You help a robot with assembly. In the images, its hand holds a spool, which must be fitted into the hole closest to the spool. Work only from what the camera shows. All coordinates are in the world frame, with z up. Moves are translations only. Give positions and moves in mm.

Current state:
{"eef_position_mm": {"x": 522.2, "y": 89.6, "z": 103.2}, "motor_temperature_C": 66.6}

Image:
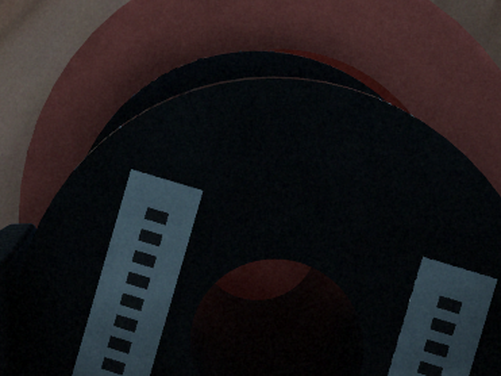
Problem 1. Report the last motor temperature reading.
66.6 C
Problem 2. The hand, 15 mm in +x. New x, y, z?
{"x": 537.2, "y": 89.6, "z": 103.2}
